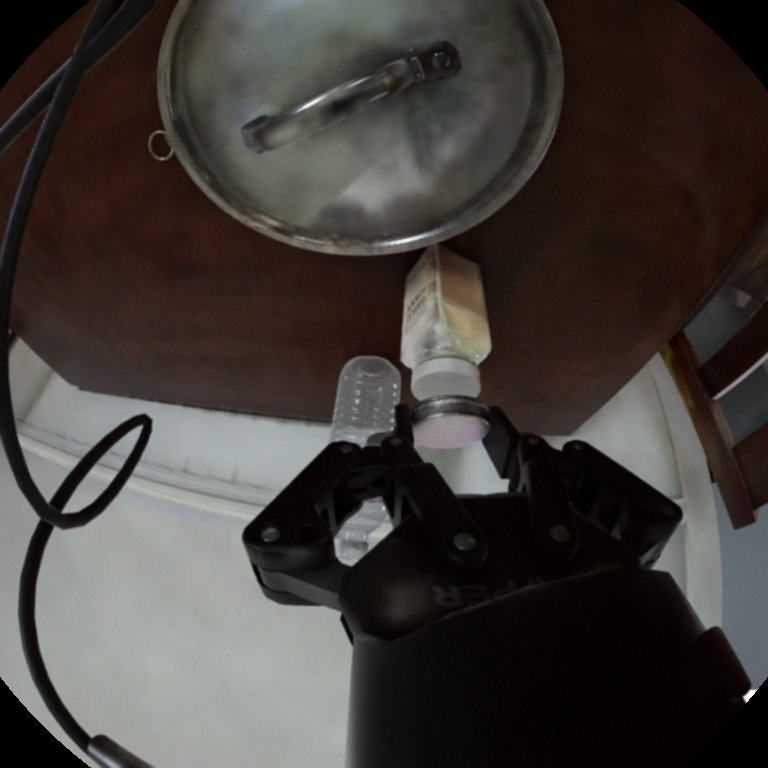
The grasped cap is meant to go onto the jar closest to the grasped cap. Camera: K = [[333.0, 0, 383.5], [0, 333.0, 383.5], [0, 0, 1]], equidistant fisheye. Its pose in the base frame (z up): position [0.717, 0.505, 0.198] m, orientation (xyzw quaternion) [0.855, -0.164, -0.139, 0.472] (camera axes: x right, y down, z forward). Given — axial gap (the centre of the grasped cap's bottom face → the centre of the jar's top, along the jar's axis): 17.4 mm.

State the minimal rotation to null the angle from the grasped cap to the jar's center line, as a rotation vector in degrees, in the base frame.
[-1, -3, 0]
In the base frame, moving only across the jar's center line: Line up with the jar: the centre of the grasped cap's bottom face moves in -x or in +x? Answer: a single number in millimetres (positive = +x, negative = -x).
-2
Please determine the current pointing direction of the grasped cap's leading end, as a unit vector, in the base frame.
[-0.05, 0.02, -1.00]
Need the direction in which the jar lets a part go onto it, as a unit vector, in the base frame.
[0.00, 0.00, -1.00]
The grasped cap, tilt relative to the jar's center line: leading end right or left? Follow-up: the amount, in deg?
left, 3 degrees
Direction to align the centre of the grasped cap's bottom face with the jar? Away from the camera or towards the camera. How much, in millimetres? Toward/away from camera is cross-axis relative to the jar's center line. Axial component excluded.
away, 4 mm
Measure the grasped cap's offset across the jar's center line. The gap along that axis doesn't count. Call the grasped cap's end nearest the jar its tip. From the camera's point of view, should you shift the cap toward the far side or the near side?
The far side
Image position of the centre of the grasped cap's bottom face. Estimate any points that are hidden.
(447, 415)
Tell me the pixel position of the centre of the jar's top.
(446, 390)
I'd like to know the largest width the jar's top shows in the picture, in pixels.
69 px
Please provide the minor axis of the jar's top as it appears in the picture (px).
35 px
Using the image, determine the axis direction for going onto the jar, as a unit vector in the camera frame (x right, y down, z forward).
[0.08, -0.85, 0.52]
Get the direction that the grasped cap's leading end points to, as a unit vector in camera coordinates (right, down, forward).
[0.03, -0.85, 0.52]
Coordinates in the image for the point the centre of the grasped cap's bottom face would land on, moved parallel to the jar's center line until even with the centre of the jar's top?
(447, 386)
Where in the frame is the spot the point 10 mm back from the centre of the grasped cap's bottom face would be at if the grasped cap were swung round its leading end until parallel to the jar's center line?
(447, 433)
